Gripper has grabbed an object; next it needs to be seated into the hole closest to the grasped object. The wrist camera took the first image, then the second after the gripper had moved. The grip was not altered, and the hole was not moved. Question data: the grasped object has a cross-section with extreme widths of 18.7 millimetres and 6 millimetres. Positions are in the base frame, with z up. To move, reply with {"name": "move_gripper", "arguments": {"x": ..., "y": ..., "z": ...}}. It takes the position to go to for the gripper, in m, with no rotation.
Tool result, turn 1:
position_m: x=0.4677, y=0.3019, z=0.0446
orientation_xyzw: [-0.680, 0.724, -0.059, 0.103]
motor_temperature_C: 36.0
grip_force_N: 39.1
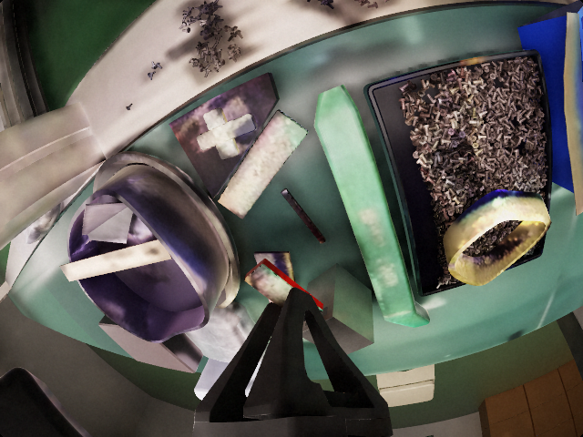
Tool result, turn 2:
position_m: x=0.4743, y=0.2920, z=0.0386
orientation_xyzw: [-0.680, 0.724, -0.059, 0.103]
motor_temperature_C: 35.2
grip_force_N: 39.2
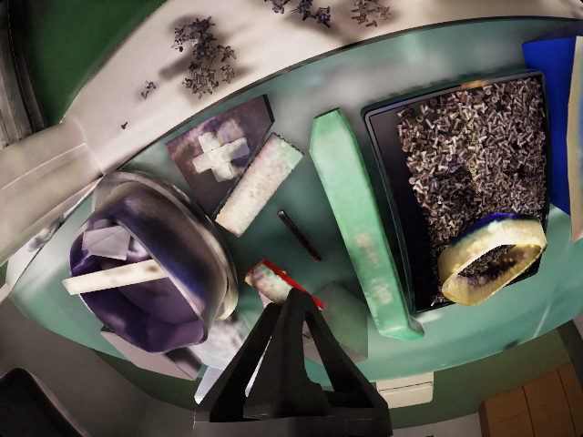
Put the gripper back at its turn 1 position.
{"name": "move_gripper", "arguments": {"x": 0.4677, "y": 0.3019, "z": 0.0446}}
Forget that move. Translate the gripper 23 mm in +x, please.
{"name": "move_gripper", "arguments": {"x": 0.4973, "y": 0.2920, "z": 0.0386}}
